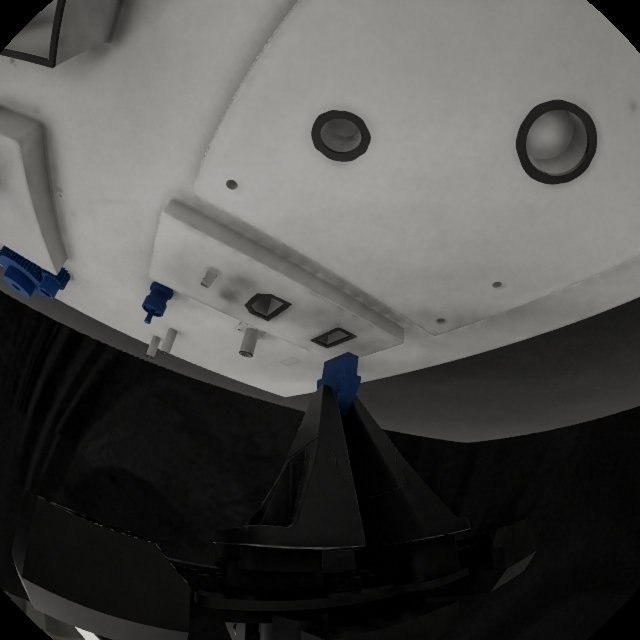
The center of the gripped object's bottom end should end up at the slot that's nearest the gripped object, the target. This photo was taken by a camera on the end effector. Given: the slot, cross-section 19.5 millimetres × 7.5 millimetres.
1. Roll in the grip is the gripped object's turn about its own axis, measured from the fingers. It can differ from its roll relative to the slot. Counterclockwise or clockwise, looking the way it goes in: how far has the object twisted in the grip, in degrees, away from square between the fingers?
clockwise, 7 degrees
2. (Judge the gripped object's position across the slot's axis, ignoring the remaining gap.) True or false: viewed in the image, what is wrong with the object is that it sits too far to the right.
True
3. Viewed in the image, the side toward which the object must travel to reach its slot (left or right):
Left
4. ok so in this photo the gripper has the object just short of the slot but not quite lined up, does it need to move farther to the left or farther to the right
farther to the left
